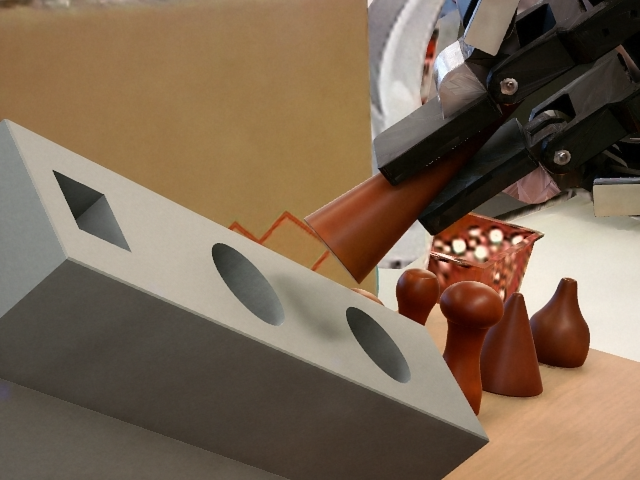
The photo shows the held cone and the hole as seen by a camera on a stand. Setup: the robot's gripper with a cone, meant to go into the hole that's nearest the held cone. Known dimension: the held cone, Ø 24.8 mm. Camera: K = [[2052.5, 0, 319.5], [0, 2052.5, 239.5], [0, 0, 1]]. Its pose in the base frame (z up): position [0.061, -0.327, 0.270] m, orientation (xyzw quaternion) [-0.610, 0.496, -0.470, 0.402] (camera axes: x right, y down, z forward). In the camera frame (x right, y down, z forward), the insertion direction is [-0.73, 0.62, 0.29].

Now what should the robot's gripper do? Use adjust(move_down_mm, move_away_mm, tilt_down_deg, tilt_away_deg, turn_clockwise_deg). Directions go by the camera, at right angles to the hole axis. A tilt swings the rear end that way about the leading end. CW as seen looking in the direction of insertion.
adjust(-8.2, -17.1, 0, -18, 0)
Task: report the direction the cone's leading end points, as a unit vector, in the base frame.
[-0.22, 0.63, -0.74]
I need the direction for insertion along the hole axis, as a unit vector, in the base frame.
[0.09, 0.61, -0.79]
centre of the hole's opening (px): (248, 284)
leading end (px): (331, 251)
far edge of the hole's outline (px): (261, 273)
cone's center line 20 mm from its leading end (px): (384, 207)
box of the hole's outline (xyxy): [211, 243, 284, 325]
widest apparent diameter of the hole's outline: 105 px
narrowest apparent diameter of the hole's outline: 35 px
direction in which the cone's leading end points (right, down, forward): [-0.77, 0.64, -0.02]
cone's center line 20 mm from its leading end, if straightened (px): (382, 208)
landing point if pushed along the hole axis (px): (281, 293)
